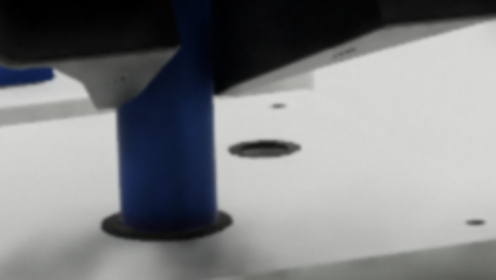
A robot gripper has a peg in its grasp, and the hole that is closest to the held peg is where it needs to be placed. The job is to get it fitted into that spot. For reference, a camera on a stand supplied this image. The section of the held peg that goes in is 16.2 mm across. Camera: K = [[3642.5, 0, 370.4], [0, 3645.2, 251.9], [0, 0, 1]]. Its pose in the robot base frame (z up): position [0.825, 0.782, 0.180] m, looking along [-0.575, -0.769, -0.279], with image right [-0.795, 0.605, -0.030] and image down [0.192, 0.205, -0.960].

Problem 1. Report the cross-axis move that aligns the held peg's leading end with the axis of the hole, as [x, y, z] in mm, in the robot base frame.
[0.5, 0.1, 0.0]

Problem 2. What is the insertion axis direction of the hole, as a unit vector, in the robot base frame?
[0.00, 0.00, -1.00]

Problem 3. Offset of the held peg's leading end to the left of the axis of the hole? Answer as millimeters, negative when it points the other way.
-0.4

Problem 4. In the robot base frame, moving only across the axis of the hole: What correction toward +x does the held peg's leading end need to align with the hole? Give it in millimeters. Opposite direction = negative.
0.5

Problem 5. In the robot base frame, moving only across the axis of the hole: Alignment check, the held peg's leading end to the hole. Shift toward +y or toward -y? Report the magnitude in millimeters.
0.1 mm +y

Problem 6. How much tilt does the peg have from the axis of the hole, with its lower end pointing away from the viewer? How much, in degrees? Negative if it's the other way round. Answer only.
0.3

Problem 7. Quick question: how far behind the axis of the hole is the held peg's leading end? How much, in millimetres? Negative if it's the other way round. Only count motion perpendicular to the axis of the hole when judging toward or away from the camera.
0.3

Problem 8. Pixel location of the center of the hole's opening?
(167, 223)

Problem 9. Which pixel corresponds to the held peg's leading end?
(169, 221)

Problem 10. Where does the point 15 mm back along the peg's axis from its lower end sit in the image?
(165, 133)

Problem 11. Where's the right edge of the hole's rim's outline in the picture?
(219, 220)

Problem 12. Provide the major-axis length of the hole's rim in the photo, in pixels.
103

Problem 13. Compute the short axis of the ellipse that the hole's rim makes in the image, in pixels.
28

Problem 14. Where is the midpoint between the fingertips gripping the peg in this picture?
(151, 82)

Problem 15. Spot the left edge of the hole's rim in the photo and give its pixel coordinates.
(115, 225)

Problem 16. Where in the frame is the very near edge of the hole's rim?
(167, 237)

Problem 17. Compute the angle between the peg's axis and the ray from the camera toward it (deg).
74.1

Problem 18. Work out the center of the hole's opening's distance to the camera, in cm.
60.5 cm

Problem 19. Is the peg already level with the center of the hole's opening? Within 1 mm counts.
Yes

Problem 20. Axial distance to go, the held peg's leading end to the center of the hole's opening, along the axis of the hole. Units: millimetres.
0.2 mm

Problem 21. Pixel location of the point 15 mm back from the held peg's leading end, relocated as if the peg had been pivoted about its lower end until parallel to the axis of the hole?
(165, 133)

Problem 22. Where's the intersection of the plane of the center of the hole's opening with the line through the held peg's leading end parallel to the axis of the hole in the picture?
(169, 222)
